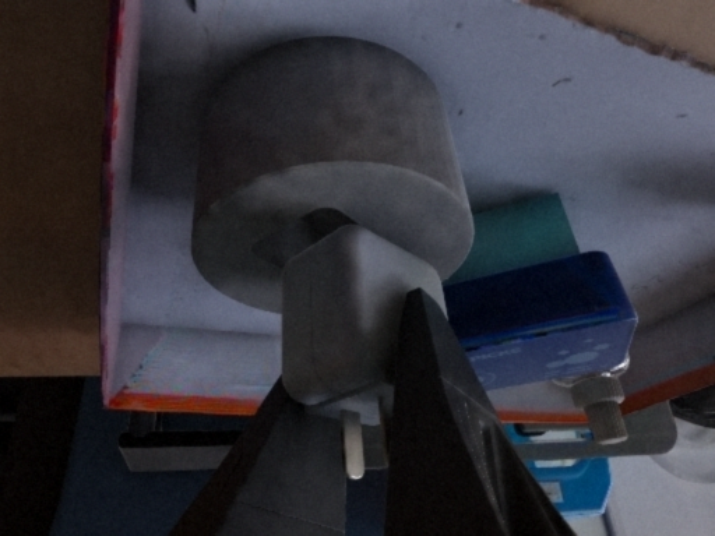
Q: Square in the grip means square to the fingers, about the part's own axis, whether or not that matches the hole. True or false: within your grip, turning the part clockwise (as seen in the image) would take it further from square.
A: False

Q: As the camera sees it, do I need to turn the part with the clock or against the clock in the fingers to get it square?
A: with

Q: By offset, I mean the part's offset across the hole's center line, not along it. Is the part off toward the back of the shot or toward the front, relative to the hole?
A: Toward the front

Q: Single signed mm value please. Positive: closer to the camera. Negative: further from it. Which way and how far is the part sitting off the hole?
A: 2.8

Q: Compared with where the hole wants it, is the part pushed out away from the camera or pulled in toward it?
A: Pulled in

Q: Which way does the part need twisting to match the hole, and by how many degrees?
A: Clockwise, 7°

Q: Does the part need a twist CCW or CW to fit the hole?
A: It needs a 7° twist CW.

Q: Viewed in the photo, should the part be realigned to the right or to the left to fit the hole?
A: Left
